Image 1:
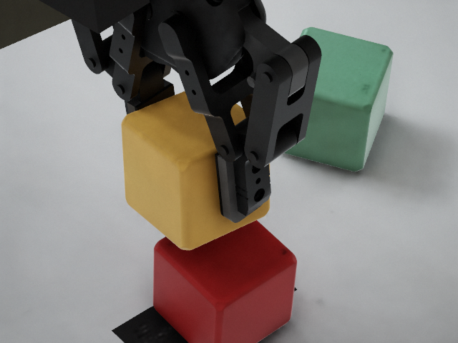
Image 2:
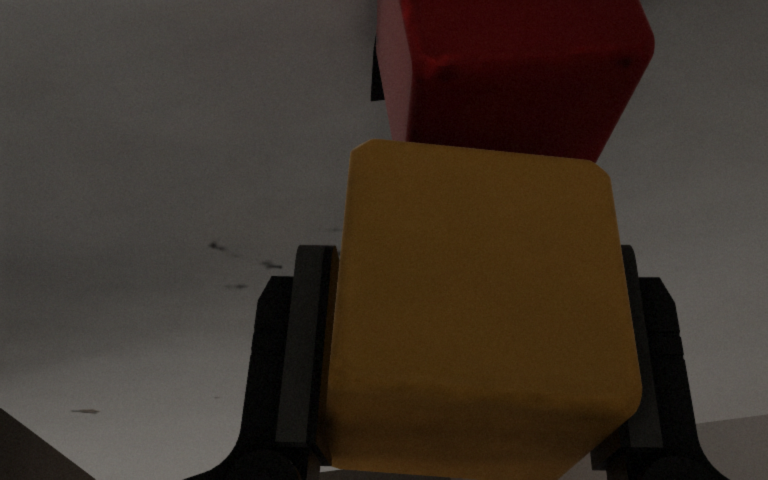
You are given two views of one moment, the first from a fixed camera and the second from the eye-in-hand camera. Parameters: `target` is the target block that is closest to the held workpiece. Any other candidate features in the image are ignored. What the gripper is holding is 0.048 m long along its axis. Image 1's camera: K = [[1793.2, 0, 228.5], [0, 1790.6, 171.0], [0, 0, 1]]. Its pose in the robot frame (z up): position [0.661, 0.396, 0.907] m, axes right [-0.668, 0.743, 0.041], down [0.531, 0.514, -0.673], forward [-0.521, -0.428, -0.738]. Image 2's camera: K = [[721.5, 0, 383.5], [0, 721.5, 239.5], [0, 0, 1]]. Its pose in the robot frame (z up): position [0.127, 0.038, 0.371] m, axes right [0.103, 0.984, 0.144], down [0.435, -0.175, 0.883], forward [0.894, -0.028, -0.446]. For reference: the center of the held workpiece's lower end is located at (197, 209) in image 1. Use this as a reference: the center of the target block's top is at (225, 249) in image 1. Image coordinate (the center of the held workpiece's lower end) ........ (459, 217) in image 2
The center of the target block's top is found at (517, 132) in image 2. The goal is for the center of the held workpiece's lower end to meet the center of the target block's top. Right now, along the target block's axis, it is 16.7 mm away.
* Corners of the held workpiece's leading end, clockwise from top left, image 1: (124, 203), (209, 167), (271, 215), (185, 255)
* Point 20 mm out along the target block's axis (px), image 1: (227, 220)
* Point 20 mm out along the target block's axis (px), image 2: (539, 212)
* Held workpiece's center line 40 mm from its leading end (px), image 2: (461, 400)
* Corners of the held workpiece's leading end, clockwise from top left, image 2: (353, 131), (610, 157), (539, 282), (341, 264)
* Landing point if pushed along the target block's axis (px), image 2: (444, 151)
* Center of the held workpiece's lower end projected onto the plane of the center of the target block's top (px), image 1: (196, 233)
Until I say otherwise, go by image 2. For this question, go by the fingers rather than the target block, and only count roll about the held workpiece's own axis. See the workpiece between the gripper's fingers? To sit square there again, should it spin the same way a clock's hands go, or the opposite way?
It should spin the opposite way to a clock's hands, by 8°.
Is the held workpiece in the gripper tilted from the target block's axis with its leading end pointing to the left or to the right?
Right
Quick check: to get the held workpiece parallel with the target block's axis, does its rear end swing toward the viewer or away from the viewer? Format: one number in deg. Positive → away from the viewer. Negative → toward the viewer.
9
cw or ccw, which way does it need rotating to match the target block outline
ccw
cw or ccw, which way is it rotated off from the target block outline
cw
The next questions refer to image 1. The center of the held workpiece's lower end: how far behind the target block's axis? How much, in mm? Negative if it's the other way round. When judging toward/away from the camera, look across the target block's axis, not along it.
8.5
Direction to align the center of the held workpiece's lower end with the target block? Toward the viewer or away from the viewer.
Toward
